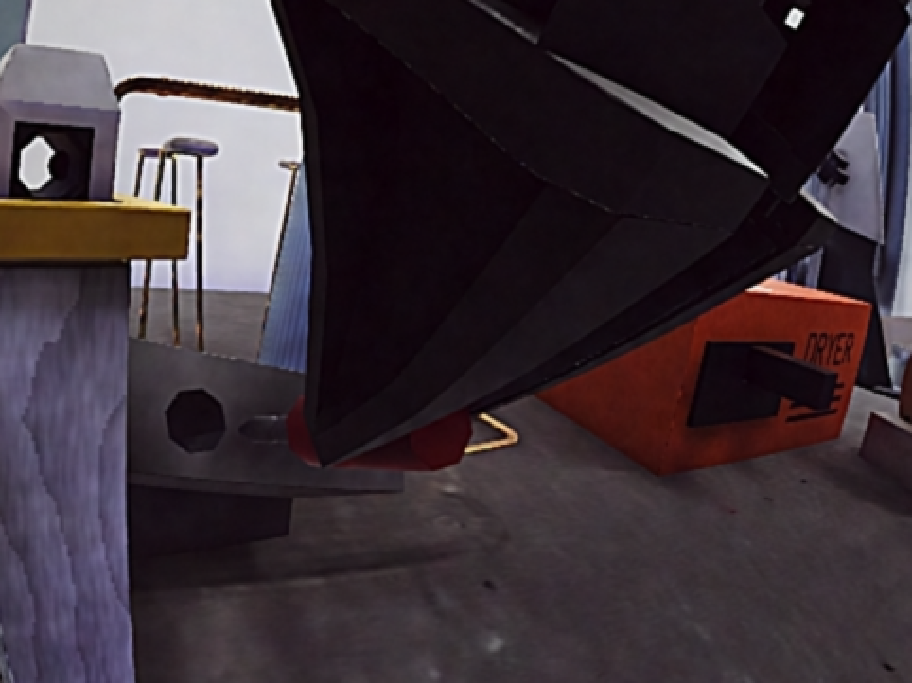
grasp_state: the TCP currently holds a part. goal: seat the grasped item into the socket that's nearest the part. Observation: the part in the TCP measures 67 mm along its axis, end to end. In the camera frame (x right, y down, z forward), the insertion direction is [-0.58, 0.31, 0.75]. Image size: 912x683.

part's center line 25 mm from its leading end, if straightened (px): (299, 417)
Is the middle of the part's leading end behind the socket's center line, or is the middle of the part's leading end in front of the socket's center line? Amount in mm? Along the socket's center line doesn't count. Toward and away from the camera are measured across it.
behind, 10 mm
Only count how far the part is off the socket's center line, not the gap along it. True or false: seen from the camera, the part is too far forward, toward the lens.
False
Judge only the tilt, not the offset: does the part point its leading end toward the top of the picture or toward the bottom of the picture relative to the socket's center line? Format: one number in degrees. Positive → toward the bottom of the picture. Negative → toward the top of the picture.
-5
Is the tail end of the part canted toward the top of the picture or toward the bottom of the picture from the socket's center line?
down
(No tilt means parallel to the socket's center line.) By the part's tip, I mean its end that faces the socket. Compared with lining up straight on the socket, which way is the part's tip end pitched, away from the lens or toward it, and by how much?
Away from the lens, 3°
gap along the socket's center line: 3 mm
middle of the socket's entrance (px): (196, 421)
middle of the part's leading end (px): (243, 429)
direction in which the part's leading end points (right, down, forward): [-0.57, 0.22, 0.79]
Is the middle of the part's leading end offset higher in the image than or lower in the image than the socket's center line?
lower
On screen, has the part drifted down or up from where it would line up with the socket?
Down
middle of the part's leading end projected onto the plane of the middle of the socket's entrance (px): (238, 430)
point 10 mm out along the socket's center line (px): (214, 416)
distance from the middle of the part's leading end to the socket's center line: 11 mm
